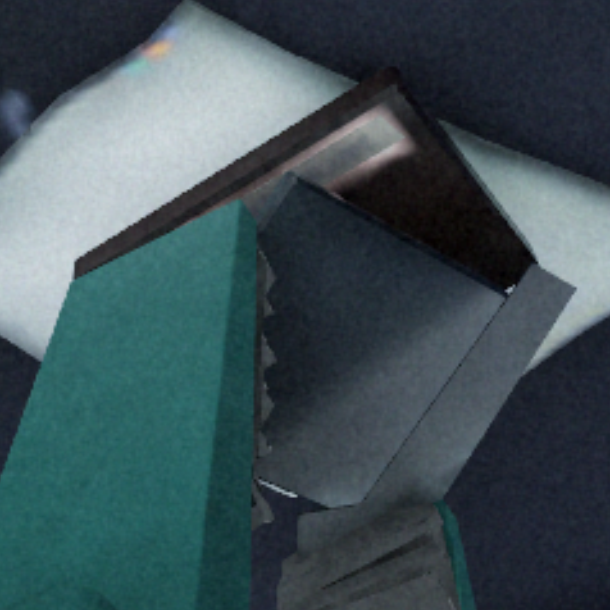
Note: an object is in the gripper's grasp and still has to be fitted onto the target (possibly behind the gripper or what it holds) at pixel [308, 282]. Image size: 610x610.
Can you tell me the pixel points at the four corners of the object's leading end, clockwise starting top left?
x=287, y=165, x=504, y=286, x=346, y=508, x=125, y=411
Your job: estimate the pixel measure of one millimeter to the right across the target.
7.2
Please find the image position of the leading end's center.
x=318, y=347
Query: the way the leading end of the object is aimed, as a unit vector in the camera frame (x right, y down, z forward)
[-0.20, -0.32, 0.93]
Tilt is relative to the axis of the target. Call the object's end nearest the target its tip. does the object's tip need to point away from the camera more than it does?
no
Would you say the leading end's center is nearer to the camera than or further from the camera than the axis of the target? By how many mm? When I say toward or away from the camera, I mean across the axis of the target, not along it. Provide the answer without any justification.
1 mm nearer
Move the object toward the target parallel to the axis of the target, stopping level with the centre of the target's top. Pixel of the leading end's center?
x=306, y=279
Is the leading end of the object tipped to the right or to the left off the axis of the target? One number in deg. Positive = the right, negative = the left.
-11
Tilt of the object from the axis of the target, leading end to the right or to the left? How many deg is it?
11° left
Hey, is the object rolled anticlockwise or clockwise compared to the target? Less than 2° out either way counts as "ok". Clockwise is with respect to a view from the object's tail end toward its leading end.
anticlockwise
